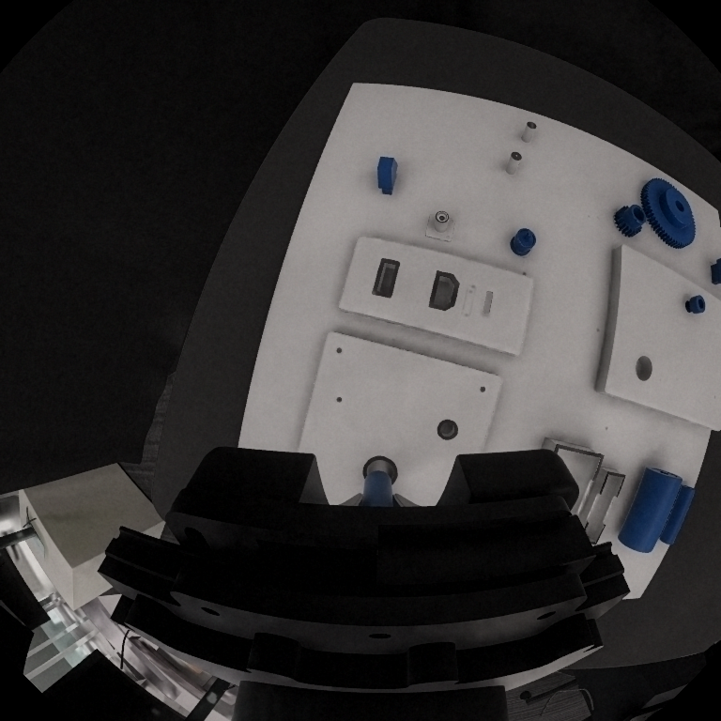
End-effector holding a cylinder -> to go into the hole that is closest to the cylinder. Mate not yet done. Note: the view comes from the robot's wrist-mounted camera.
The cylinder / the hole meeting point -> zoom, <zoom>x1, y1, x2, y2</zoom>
<zoom>320, 430, 420, 530</zoom>
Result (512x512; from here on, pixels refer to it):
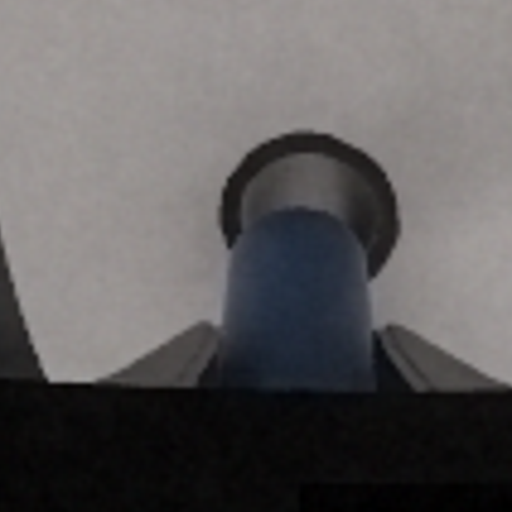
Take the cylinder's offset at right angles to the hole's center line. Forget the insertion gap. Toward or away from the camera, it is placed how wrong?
Too far away from the camera
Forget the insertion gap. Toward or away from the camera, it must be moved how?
Toward the camera
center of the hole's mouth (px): (309, 219)
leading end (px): (297, 269)
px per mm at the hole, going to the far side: 7.6
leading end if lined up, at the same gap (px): (301, 241)
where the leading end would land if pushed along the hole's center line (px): (305, 245)
